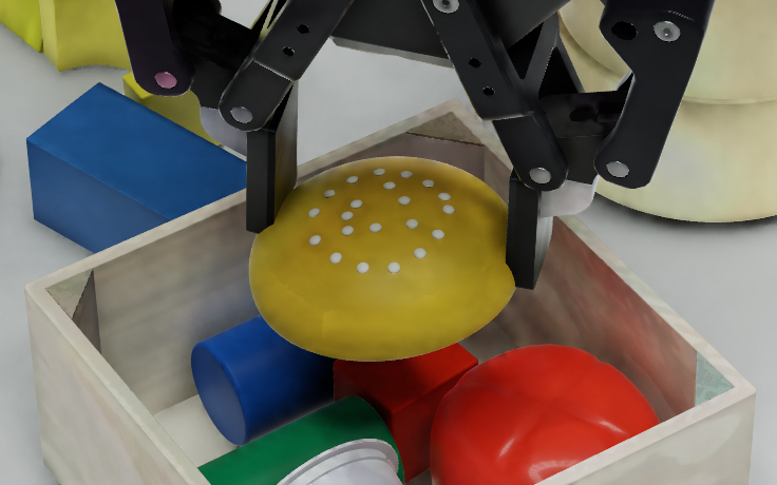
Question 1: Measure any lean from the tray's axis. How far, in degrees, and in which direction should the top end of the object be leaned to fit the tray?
5° to the right

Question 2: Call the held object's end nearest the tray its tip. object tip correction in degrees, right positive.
-5

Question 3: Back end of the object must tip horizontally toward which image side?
Right

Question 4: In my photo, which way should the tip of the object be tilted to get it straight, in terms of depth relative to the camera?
Away from the camera

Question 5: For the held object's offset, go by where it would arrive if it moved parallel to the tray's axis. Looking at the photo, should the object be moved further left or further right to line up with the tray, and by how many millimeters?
Further left, 0.8 mm

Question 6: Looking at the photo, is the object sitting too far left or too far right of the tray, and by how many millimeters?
Too far right, 0.8 mm
